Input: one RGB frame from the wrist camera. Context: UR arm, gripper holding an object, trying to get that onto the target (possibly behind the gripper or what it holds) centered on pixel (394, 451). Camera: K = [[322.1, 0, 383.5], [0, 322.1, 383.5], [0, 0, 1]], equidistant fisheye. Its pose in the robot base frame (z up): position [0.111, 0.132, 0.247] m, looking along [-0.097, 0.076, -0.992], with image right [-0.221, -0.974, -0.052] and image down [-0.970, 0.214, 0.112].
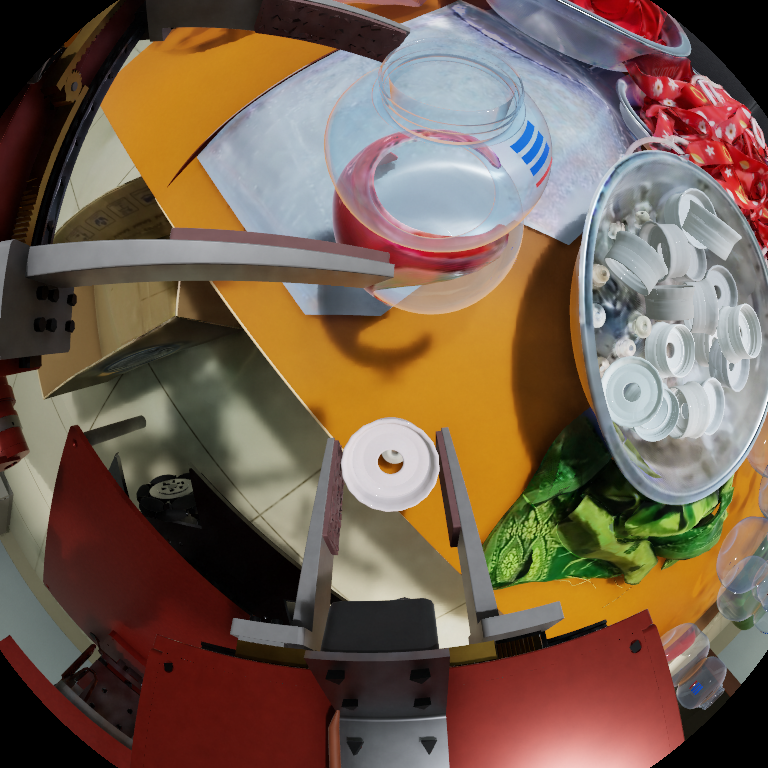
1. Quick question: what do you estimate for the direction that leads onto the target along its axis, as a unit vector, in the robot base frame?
[0.00, 0.00, -1.00]
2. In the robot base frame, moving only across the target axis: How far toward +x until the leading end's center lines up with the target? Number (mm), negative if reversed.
-7
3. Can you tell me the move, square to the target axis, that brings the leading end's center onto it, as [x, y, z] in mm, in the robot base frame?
[-7.3, 0.4, 0.0]
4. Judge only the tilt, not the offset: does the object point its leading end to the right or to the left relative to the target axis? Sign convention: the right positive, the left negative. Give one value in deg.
0
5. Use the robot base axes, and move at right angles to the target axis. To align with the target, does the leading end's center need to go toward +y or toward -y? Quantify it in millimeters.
0 mm
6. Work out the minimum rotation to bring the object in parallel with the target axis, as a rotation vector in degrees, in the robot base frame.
[-1, -3, 0]
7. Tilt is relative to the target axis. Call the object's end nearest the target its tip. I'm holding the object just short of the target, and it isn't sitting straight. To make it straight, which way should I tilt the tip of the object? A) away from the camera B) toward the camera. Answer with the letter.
B
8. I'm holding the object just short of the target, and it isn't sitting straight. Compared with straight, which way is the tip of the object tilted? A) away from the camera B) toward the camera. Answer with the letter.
A
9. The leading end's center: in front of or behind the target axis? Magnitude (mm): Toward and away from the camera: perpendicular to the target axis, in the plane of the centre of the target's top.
7 mm in front
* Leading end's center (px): (391, 454)
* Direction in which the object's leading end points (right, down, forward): [0.05, -0.05, 1.00]
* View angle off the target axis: 18°
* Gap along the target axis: 27 mm
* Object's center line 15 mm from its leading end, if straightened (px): (390, 464)
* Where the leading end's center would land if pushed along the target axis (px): (392, 440)
